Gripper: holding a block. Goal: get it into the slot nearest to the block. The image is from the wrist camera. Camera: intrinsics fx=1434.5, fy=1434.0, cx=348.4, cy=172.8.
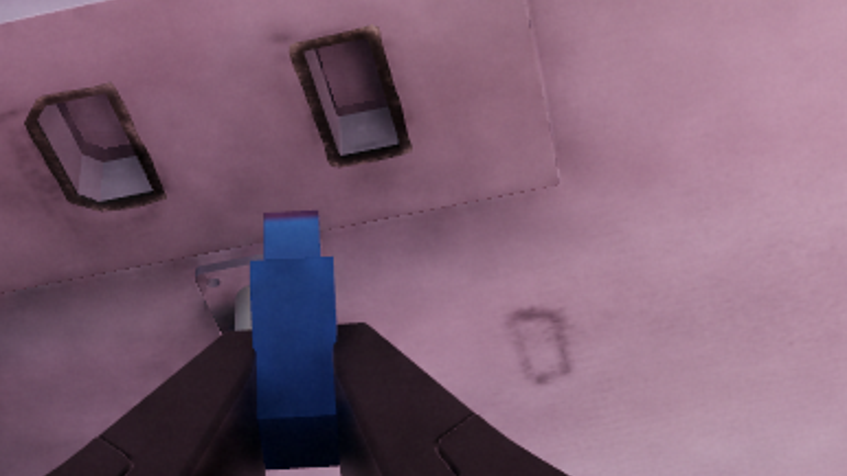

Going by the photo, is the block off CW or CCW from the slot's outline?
It's off 12° CW.
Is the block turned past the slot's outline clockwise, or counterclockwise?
clockwise
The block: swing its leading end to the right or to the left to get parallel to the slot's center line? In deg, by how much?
0 degrees
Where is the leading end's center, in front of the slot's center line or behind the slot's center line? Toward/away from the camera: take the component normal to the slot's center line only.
behind
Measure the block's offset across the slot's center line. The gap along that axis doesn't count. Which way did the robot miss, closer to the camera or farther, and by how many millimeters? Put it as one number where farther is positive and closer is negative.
+1.4 mm
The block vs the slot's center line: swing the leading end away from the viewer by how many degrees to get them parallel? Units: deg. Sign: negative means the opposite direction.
-1
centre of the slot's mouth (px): [353, 100]
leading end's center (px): [295, 263]
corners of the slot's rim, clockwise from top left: [301, 51], [368, 37], [401, 147], [339, 159]
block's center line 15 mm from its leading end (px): [297, 360]
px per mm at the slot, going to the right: 7.4
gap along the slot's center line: 2.71 cm
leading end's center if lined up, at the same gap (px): [364, 252]
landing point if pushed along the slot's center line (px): [291, 111]
